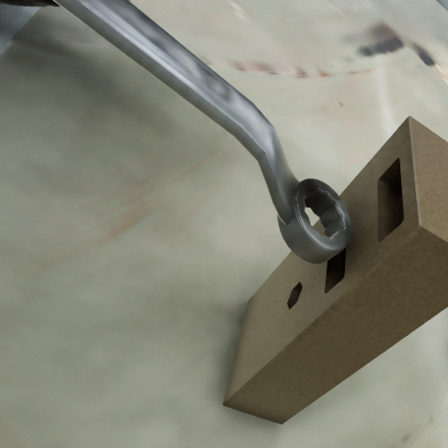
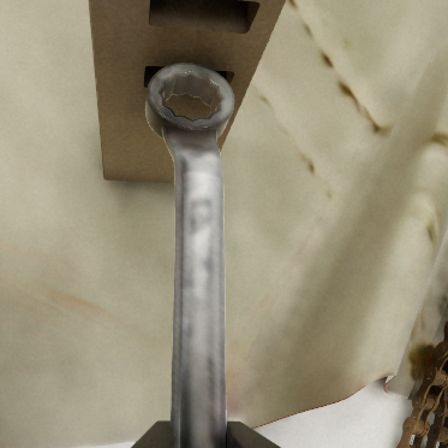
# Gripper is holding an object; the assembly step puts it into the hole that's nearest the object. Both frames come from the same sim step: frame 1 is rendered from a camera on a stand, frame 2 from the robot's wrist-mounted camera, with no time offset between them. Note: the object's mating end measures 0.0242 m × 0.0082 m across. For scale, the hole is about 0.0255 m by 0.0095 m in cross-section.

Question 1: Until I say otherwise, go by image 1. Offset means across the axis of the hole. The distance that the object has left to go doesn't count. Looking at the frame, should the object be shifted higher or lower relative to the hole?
Lower
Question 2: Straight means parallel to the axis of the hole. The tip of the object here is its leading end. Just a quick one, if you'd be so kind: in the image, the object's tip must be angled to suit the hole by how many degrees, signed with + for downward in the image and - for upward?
-7°
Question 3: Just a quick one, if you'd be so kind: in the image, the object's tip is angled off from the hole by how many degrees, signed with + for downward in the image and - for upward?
+7°
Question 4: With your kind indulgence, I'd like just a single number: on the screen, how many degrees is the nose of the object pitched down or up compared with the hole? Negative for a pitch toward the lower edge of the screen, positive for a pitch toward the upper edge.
-7°
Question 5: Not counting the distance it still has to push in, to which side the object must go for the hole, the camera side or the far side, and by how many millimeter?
To the far side, 2 mm.
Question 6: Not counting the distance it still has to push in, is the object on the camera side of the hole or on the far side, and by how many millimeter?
On the camera side, 2 mm.
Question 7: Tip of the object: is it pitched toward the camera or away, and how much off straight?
Away, 4°
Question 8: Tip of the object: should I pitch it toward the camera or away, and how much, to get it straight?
Toward, 4°
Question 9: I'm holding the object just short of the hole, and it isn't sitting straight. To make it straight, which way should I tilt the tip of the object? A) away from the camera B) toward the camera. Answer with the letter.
B
